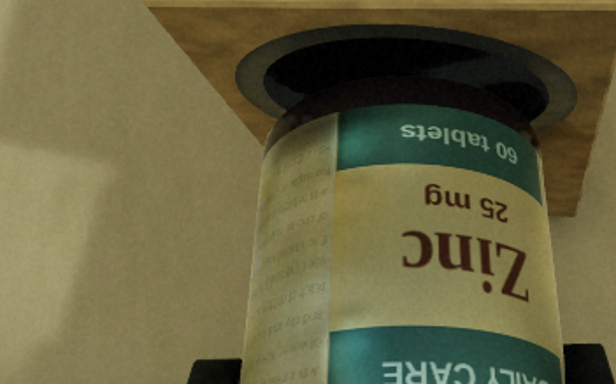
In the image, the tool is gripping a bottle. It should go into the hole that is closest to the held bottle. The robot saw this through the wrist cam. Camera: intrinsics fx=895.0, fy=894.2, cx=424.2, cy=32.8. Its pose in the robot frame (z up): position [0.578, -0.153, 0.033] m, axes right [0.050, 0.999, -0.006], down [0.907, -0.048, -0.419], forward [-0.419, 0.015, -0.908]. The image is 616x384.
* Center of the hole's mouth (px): (406, 96)
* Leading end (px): (402, 144)
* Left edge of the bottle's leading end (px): (270, 143)
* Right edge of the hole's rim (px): (547, 106)
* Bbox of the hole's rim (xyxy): [263, 37, 549, 141]
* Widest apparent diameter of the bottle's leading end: 262 px
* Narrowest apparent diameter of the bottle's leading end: 136 px
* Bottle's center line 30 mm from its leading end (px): (403, 314)
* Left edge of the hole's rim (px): (264, 87)
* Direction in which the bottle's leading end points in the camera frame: [-0.02, -0.79, 0.61]
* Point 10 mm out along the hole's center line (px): (402, 153)
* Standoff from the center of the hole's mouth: 6.0 mm
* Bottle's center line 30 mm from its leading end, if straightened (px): (389, 324)
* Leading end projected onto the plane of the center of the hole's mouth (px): (404, 111)
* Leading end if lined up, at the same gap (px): (403, 130)
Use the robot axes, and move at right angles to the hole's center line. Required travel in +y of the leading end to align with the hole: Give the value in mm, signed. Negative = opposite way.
0.5
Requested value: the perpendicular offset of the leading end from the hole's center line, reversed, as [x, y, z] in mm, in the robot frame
[0.1, 0.5, 7.3]
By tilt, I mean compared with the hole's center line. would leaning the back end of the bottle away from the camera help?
yes
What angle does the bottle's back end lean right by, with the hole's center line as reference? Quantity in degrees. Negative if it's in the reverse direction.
4
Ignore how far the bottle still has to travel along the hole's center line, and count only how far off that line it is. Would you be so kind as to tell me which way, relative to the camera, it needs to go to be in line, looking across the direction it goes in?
Toward the camera
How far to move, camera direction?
7.3 mm toward the camera.
